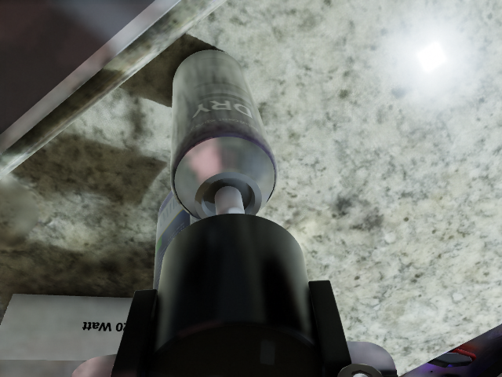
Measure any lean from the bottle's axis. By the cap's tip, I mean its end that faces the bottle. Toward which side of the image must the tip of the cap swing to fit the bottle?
Left
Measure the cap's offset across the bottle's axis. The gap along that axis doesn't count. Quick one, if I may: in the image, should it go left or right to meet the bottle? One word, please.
right
